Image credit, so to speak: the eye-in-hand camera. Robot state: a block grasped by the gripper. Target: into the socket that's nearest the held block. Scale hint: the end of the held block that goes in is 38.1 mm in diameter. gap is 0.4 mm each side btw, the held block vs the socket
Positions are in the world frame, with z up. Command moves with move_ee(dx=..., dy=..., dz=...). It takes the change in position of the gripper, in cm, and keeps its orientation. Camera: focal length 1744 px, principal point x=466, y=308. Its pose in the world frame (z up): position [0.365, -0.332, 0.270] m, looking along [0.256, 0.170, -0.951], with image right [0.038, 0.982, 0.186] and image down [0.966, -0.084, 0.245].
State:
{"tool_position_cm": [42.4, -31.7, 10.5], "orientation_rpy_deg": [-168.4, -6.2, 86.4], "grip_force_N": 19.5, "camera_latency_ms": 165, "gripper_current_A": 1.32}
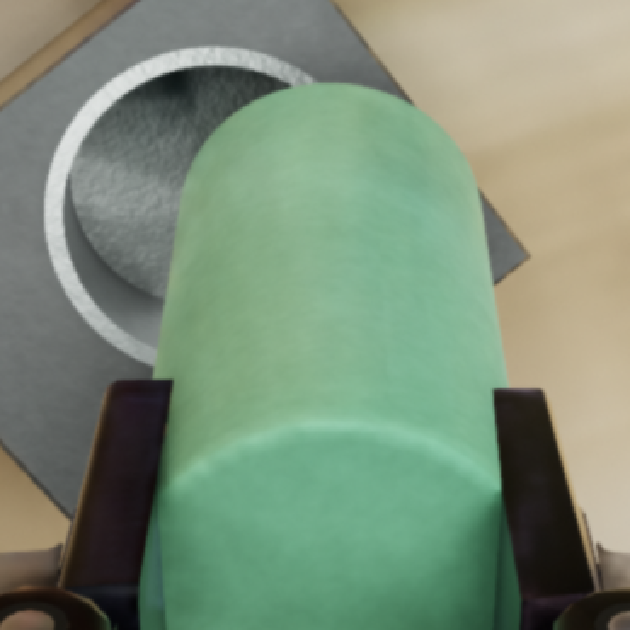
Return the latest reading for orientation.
[-168.4, -6.2, 86.4]

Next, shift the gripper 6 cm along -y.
move_ee(dx=0.0, dy=-6.0, dz=0.0)

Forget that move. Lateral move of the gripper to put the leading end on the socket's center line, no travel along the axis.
move_ee(dx=0.0, dy=-1.4, dz=0.0)
